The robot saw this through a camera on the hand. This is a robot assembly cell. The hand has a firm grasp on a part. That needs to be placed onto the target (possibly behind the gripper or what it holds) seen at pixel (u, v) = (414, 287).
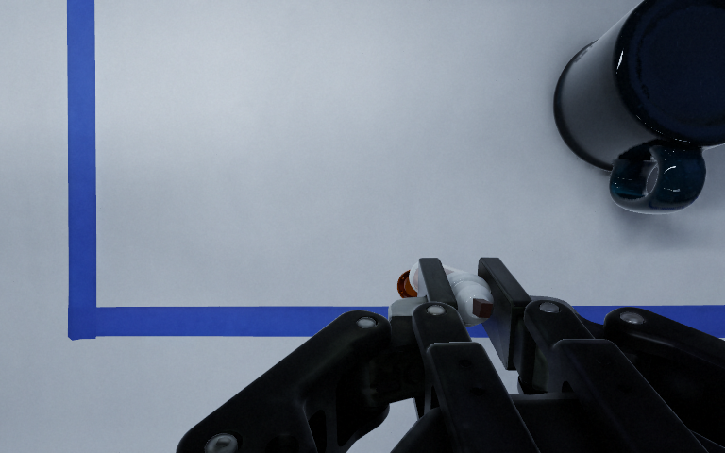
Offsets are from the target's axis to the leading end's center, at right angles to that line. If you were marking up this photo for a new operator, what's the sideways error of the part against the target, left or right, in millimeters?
Right, 6 mm
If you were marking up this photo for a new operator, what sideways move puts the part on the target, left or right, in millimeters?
Left, 6 mm
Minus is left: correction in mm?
-6 mm
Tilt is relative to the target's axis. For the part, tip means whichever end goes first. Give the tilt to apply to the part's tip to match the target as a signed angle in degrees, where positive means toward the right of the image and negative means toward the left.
+5°
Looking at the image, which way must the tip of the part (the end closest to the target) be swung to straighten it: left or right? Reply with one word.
right
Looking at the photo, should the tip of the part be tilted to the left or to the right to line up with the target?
To the right.
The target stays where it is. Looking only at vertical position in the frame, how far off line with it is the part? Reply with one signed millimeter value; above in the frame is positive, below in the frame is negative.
+6 mm
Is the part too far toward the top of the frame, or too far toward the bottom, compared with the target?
Too far toward the top
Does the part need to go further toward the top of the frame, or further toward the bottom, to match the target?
Further toward the bottom
